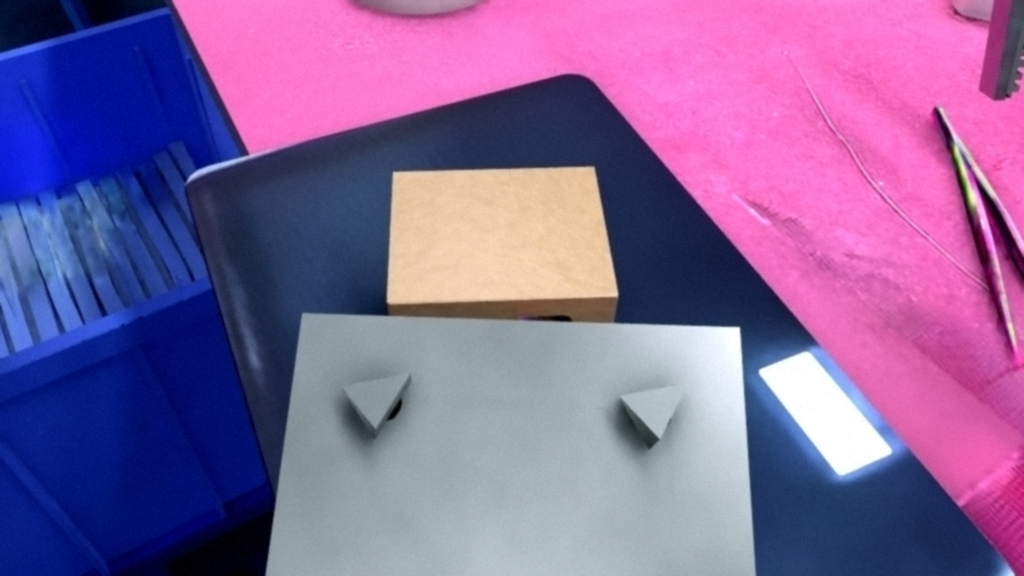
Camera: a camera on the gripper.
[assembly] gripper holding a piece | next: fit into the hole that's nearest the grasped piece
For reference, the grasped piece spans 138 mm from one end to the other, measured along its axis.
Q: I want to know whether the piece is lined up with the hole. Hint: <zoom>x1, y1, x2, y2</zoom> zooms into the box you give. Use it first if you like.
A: <zoom>460, 240, 600, 380</zoom>
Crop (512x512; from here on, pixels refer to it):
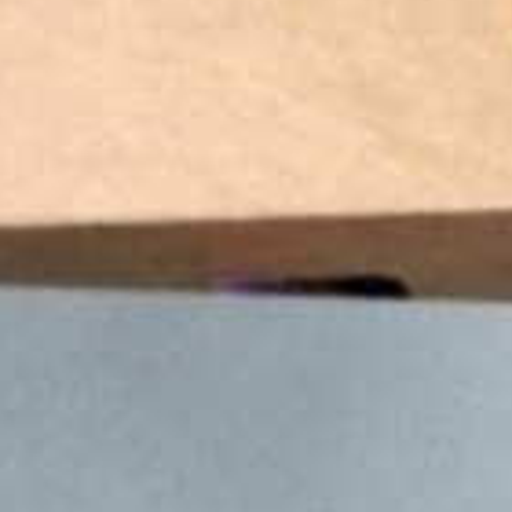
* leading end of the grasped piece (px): (259, 285)
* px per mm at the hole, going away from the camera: 8.7
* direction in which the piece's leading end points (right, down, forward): [0.04, -0.63, 0.77]
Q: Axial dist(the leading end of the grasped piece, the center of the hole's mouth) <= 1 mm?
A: yes
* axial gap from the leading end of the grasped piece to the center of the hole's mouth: 0.5 mm
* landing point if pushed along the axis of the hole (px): (258, 280)
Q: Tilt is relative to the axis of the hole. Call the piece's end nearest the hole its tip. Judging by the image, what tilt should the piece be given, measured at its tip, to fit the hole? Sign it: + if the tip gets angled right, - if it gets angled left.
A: -5°
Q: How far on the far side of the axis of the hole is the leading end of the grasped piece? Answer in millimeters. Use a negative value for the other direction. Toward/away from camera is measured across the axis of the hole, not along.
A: -5.1
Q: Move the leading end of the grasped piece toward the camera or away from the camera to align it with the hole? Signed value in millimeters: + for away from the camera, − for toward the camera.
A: 5.1
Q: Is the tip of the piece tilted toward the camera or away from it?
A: away
